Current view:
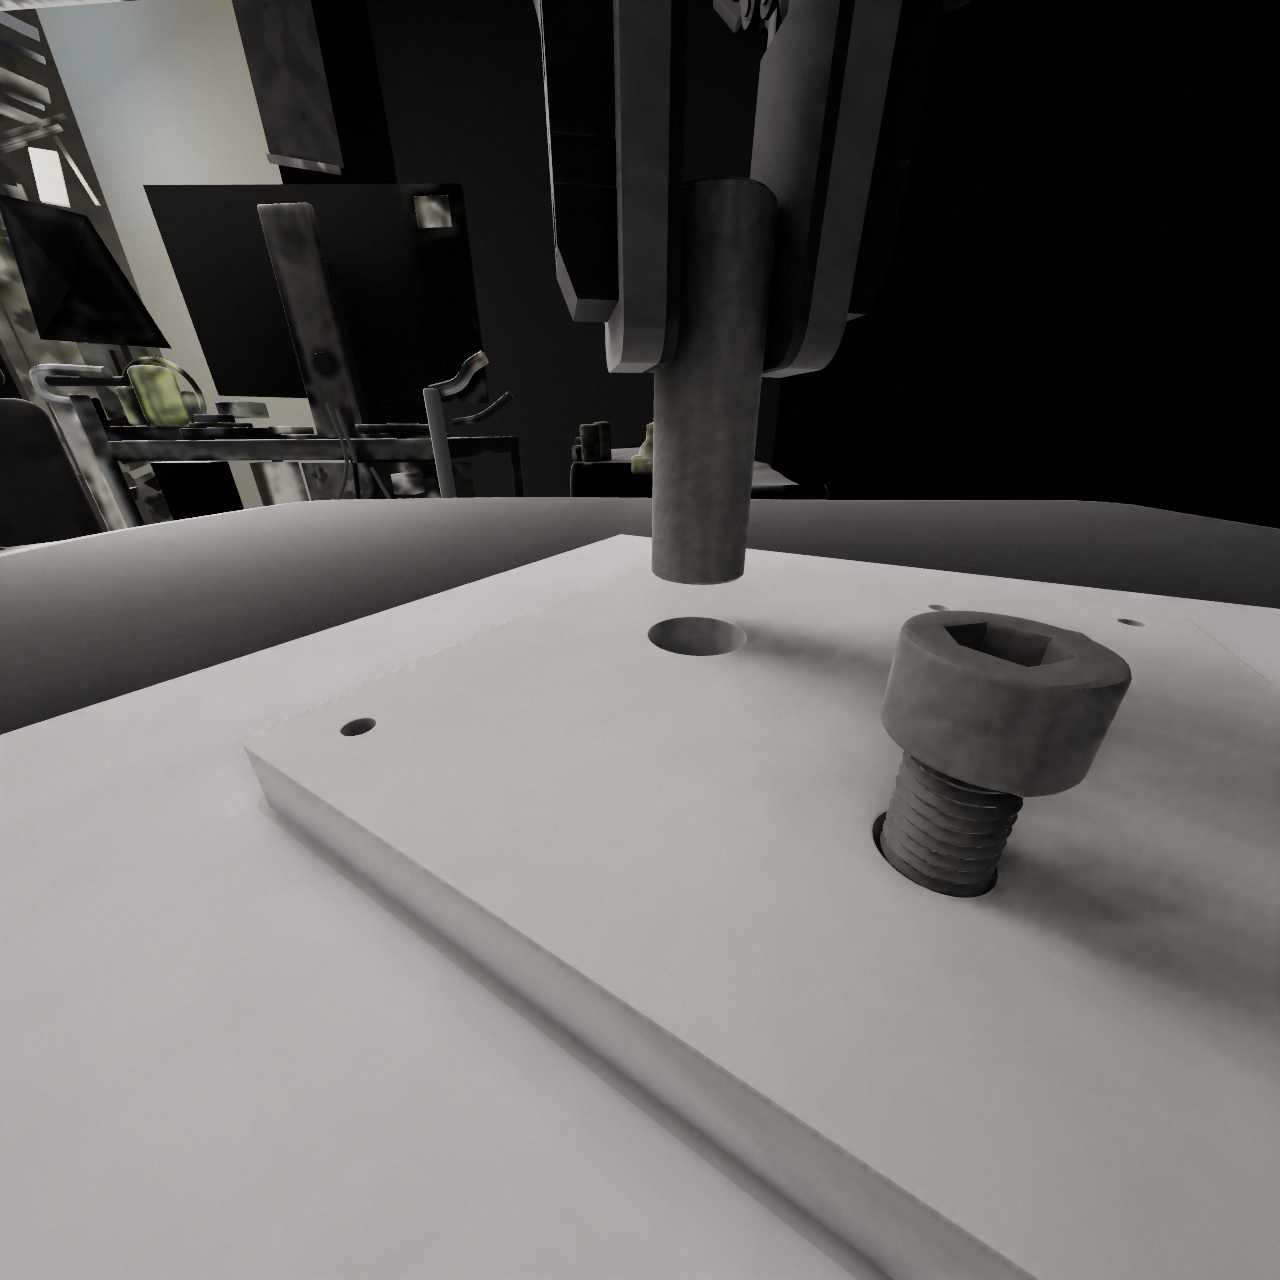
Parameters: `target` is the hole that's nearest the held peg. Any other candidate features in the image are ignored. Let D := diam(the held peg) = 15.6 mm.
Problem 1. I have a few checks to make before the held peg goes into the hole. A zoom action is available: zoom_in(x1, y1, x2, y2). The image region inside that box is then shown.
zoom_in(490, 90, 1220, 820)
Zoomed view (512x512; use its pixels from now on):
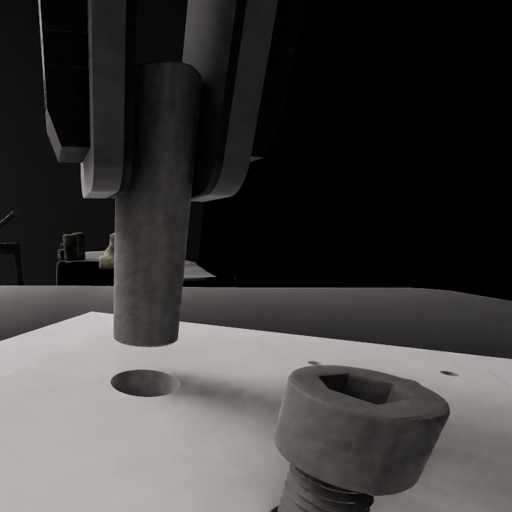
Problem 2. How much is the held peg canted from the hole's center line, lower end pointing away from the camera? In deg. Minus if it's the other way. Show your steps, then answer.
If it were straight, the held peg would be seen about 74° from end-on
It's seen about 75° from end-on
Its top leans 75 - 74 = 1° farther from the camera, so its lower end points closer to the camera
So: -1
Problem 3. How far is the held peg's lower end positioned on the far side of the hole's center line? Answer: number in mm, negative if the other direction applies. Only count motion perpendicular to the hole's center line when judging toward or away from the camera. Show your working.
Lower end at (145, 338), hole at (144, 381)
Gap along the axis ≈ 10.1 mm
Pushed straight in, it lands at (143, 377)
Its miss has a component of 4.5 px farther from the camera
Scale that way ≈ 1.53 px/mm
Offset = 4.5 / 1.53 = 2.9 mm
So: 2.9
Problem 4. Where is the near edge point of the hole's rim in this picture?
(144, 396)
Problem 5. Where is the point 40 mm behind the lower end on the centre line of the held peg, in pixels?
(155, 139)
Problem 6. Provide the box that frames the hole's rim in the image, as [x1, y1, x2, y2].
[111, 369, 178, 396]
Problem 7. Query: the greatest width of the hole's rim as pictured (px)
68 px
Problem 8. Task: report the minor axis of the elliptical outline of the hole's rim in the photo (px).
27 px
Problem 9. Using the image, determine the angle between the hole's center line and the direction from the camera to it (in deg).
67°
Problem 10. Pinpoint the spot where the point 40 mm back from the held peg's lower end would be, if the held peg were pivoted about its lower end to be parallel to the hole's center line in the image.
(153, 138)
